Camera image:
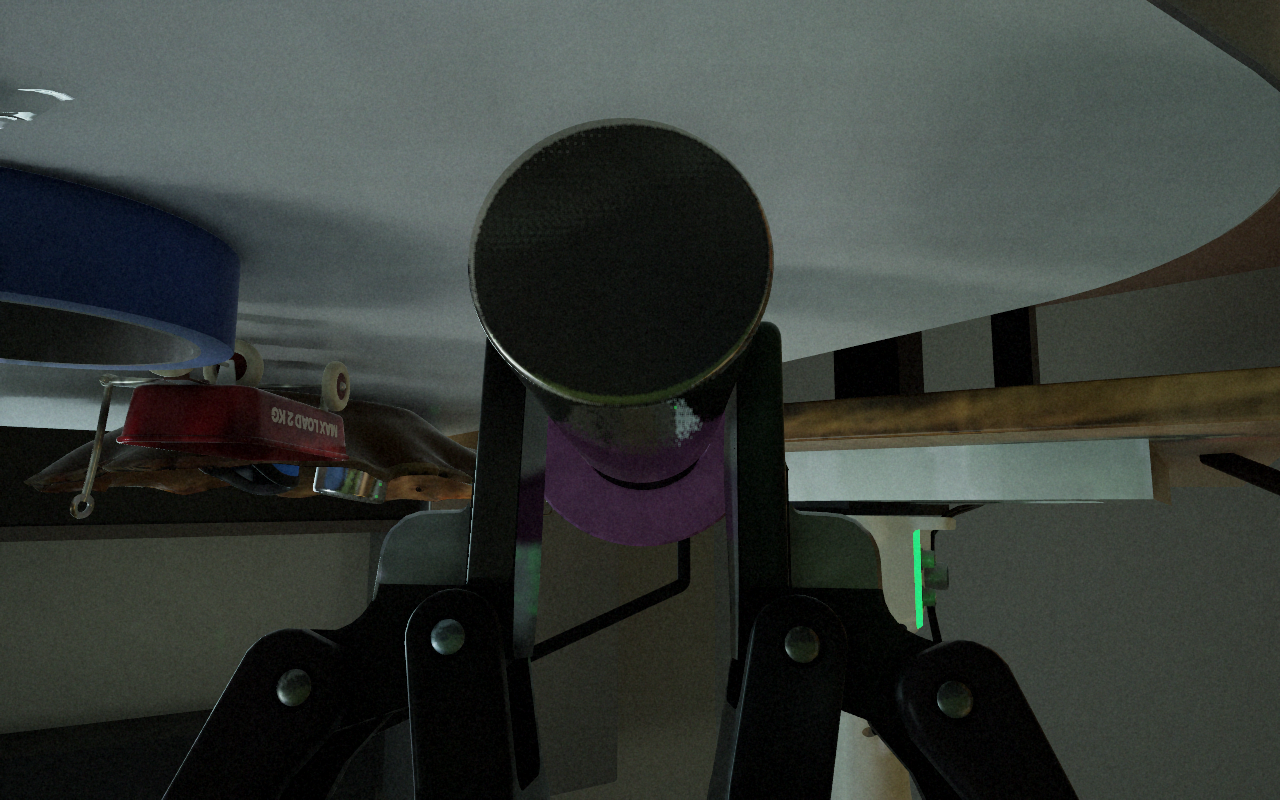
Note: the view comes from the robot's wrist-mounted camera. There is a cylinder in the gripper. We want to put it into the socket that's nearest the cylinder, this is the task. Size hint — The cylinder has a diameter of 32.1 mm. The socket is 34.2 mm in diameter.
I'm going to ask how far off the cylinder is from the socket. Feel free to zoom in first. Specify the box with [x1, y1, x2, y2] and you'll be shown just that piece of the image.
[470, 150, 810, 490]
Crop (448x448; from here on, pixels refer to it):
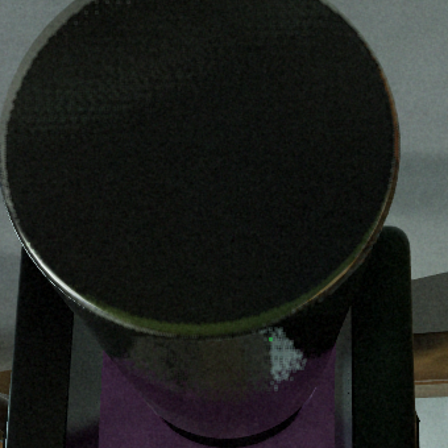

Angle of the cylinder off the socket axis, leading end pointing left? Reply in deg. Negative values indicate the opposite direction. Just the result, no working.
-1.2

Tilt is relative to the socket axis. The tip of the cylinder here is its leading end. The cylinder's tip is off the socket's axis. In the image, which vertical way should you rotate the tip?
Up

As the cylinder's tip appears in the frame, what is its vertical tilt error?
Tip tilted down

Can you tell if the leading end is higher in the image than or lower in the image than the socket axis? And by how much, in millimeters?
lower, 0.6 mm

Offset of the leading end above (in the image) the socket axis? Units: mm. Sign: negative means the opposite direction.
-0.6

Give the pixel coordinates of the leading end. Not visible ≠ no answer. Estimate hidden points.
[225, 334]

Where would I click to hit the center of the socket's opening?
[228, 354]

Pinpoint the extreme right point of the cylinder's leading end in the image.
[330, 334]

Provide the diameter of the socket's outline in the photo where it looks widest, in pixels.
187 px

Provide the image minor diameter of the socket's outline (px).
184 px

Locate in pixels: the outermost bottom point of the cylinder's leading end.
[225, 439]

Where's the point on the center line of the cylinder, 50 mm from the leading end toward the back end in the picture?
[212, 247]

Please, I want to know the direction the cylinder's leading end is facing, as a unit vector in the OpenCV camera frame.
[0.03, 0.19, 0.98]

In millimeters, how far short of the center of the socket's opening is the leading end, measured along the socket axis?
Can't tell exactly from nearly end-on: about 16 to 36 mm. A look from the side would settle it.

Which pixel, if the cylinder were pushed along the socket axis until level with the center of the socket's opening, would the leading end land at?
[226, 357]
